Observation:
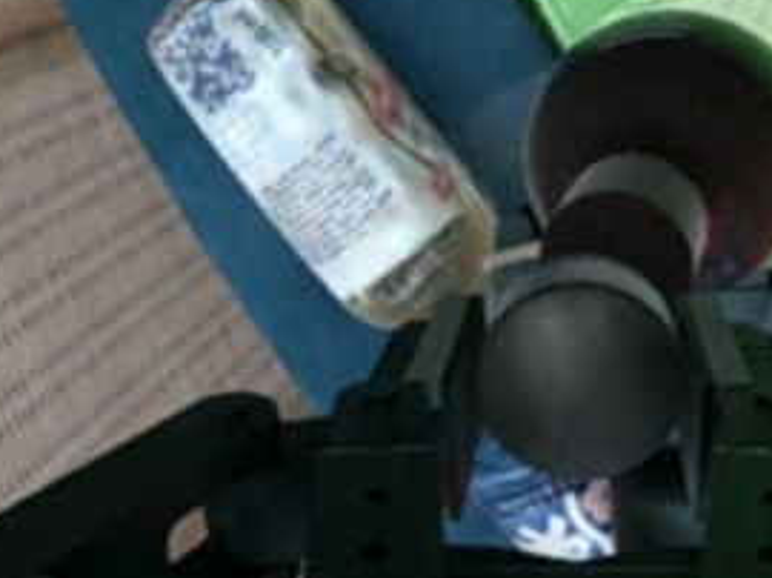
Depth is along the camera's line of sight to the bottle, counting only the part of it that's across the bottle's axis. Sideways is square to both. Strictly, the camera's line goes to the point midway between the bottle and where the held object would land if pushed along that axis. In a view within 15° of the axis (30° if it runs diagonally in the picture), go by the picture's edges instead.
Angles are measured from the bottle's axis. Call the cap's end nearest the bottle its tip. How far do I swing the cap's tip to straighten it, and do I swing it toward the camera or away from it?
20°, toward the camera
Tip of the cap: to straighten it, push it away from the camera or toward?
Toward
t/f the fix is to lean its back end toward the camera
false
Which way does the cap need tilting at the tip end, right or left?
Right
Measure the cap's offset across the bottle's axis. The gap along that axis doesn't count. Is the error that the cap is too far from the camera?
Yes
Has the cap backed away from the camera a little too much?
Yes
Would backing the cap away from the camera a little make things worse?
Yes
